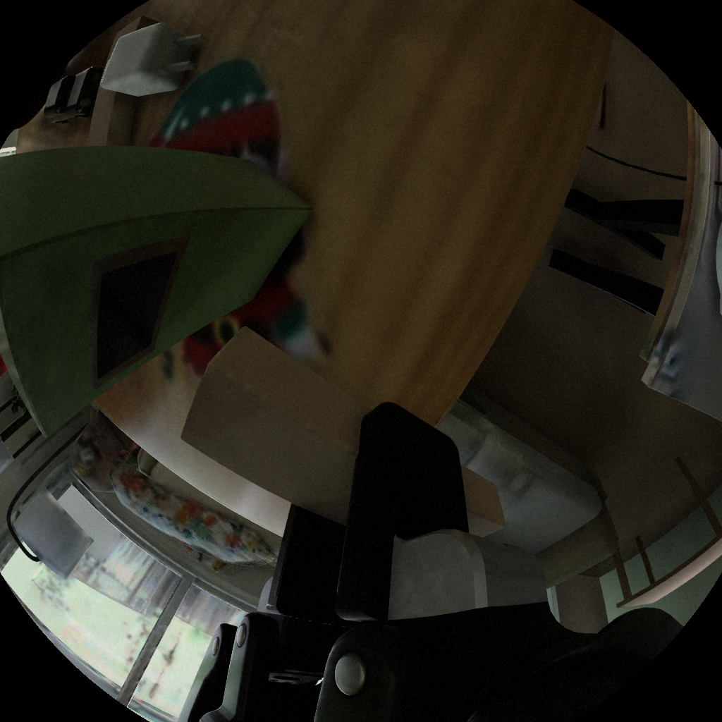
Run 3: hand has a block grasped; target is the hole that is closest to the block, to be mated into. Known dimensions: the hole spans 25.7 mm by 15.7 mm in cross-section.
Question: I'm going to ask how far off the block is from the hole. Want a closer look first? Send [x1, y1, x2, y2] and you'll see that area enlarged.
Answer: [50, 160, 500, 610]
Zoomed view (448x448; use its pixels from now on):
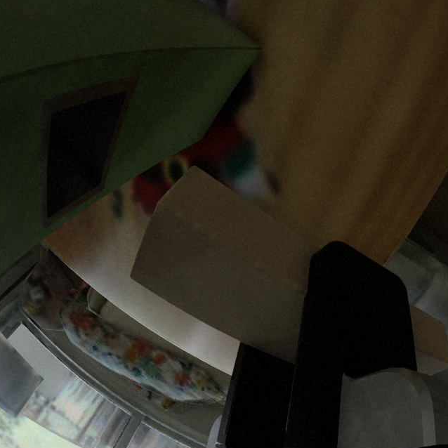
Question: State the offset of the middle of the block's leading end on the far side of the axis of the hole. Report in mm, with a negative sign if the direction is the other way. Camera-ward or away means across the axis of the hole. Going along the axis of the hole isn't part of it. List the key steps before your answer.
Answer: Leading end at [157, 223], hole at [80, 157]
Gap along the axis ≈ 18.1 mm
Pushed straight in, it lands at [99, 163]
Its miss has a component of 18.1 px away from the camera
Scale that way ≈ 2.4 px/mm
Offset = 18.1 / 2.4 = 7.5 mm
Answer: +7.5
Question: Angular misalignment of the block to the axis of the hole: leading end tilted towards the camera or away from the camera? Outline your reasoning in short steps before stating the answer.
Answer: Leading end at [157, 223]
30 mm back along its center line: [283, 300]
If it were straight, that would be at [273, 320]
The difference has a component of 2.7 px away from the camera
At about 1.47 px/mm, that's 2.7 / 1.47 = 1.8 mm
Its tail end leans asin(1.8 / 30) = 3° that way, so its leading end points towards the camera
Answer: Towards
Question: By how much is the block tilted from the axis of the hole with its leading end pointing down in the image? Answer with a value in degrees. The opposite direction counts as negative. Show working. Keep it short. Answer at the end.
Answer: Leading end at [157, 223]
30 mm back along its center line: [283, 300]
If it were straight, that would be at [273, 320]
The difference has a component of 22.3 px up in the image
At about 4.75 px/mm, that's 22.3 / 4.75 = 4.7 mm
Its tail end leans asin(4.7 / 30) = 9° that way, so its leading end points down in the image
Answer: +9
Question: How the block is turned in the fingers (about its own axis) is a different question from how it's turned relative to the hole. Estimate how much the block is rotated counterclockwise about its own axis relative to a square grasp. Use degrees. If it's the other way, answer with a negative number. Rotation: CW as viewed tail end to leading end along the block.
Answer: -3
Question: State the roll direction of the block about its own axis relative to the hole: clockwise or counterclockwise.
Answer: Clockwise
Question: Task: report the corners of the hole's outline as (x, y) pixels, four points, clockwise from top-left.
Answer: [51, 114], [128, 90], [100, 184], [47, 218]
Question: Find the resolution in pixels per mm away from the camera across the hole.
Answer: 2.7
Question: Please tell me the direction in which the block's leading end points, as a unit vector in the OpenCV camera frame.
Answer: [-0.79, -0.55, -0.26]
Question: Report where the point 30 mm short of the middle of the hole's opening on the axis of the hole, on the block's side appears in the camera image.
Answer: [194, 273]
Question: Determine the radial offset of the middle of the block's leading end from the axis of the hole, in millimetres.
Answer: 7.8
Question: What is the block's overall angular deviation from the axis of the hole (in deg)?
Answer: 10
